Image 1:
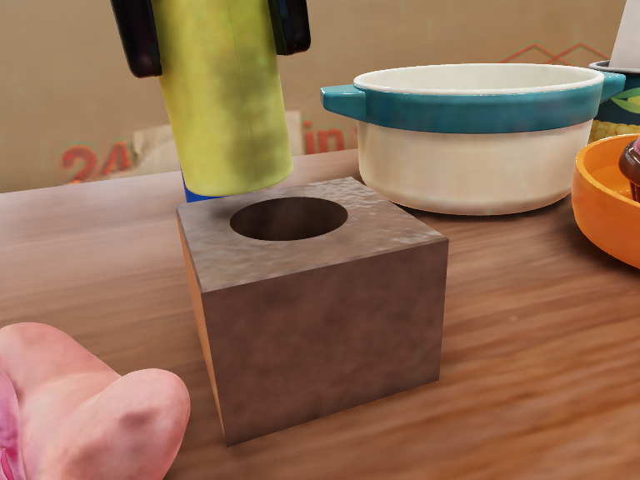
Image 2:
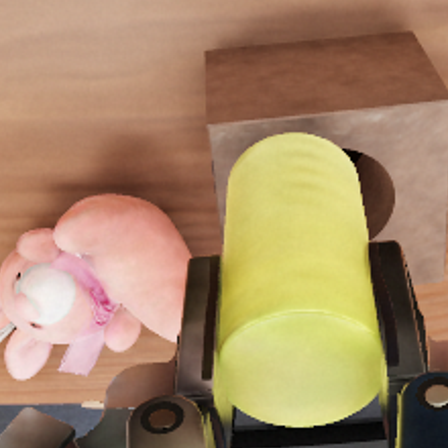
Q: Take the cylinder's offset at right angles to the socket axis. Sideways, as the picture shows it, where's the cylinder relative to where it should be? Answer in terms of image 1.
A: Too far left

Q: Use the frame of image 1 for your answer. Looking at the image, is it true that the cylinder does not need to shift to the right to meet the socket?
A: No

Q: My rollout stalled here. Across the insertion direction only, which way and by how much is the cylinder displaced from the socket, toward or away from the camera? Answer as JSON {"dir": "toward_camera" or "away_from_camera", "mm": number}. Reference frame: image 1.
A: {"dir": "away_from_camera", "mm": 10}

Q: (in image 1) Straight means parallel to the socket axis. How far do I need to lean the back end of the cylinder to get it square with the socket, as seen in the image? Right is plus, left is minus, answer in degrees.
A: 4°

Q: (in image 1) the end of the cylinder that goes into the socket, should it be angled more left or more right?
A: left

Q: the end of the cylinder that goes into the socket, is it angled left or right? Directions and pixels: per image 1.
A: right
